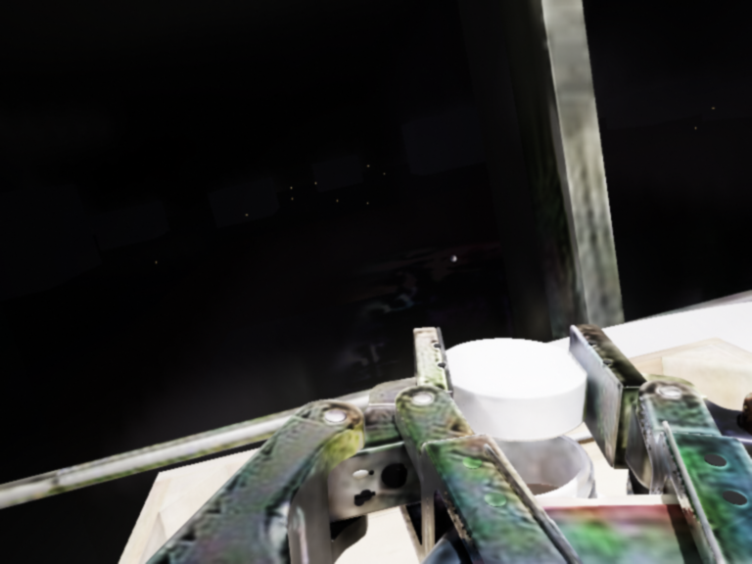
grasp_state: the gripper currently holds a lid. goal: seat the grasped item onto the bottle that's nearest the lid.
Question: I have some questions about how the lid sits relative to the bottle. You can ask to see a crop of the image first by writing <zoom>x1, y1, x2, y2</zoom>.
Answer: <zoom>390, 280, 650, 540</zoom>
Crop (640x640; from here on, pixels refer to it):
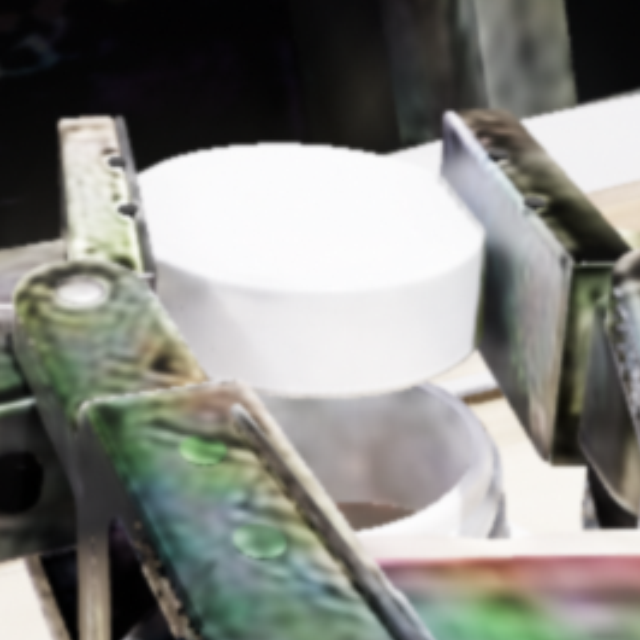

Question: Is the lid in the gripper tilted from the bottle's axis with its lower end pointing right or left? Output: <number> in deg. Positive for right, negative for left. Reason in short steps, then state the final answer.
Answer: Lower end at (293, 305)
10 mm back along its center line: (295, 221)
If it were straight, that would be at (280, 222)
The difference has a component of 14.9 px right
At about 9.38 px/mm, that's 14.9 / 9.38 = 1.6 mm
Its rear end leans asin(1.6 / 10) = 9° that way, so its lower end points left
=> -9

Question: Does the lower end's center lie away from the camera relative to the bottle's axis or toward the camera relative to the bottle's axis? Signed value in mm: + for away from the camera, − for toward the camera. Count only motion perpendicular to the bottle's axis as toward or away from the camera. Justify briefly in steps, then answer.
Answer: Lower end at (293, 305), bottle at (322, 445)
Gap along the axis ≈ 15.4 mm
Pushed straight on, it lands at (313, 429)
Its miss has a component of 16.7 px away from the camera
Scale that way ≈ 5.0 px/mm
Offset = 16.7 / 5.0 = 3.3 mm
=> +3.3
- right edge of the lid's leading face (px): (481, 310)
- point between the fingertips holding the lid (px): (277, 190)
